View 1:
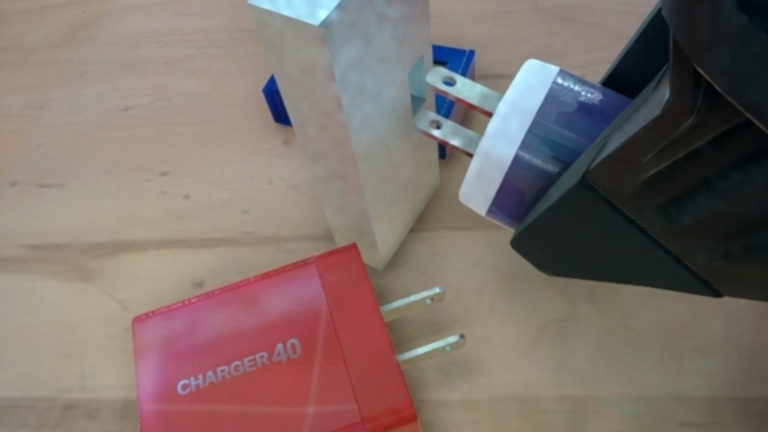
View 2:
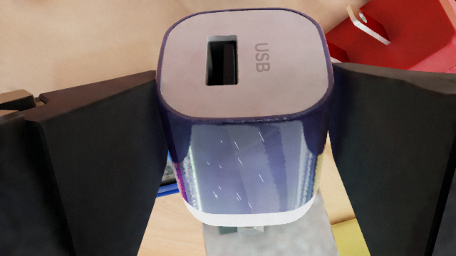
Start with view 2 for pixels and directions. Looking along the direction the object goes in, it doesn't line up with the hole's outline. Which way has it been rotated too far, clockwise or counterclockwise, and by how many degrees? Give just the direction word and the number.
clockwise 10
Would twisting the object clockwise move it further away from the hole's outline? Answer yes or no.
Yes
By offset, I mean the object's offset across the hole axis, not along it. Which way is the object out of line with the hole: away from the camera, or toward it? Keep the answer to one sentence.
It is out of line toward the camera.
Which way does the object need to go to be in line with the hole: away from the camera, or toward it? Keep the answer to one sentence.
It needs to go away from the camera.
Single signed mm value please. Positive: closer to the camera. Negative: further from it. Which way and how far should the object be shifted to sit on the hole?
-1.9
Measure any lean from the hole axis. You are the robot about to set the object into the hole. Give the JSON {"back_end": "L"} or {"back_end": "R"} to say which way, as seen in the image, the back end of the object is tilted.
{"back_end": "L"}
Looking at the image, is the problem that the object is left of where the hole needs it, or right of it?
It's right of it.
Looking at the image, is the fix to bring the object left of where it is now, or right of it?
The fix is to bring it left.
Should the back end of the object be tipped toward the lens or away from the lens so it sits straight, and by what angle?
Toward the lens, 11°
